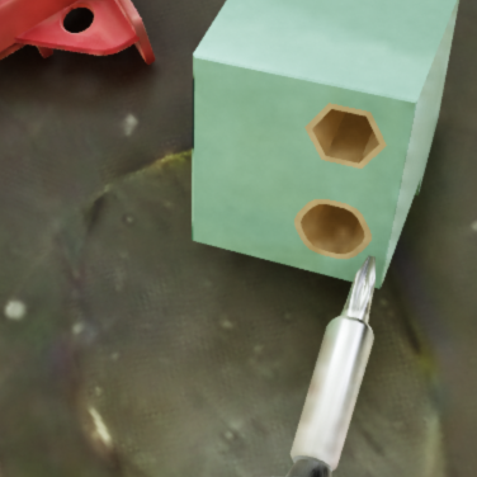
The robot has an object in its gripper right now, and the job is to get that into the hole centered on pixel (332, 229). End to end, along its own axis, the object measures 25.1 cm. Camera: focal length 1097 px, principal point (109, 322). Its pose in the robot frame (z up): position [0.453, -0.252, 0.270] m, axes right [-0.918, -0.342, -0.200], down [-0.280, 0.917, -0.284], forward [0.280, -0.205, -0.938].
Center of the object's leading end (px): (372, 255)
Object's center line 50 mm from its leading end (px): (313, 466)
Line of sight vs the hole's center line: 44°
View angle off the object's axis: 58°
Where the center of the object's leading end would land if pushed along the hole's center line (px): (375, 248)
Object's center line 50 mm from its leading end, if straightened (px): (304, 434)
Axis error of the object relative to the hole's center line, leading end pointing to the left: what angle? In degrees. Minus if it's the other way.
5
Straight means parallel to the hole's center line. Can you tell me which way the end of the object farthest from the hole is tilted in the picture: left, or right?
Right
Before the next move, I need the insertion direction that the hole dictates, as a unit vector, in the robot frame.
[0.00, -0.90, -0.43]
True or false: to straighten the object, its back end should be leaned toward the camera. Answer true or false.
true
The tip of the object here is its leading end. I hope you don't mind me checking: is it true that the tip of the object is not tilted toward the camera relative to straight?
No
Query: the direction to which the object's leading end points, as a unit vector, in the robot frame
[0.05, -0.97, -0.22]
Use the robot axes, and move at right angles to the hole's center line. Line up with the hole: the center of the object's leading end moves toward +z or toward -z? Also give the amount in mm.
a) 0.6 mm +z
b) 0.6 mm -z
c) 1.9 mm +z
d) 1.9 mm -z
c
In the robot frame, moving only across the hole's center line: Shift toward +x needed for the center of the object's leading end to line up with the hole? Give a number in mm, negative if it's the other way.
9.7
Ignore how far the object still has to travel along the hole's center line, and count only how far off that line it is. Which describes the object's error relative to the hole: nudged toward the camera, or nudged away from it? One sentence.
It's nudged away from the camera.
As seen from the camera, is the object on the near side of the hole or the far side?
far
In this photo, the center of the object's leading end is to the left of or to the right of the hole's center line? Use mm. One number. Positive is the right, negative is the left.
9.9
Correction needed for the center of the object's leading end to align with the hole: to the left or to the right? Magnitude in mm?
Left, 9.9 mm
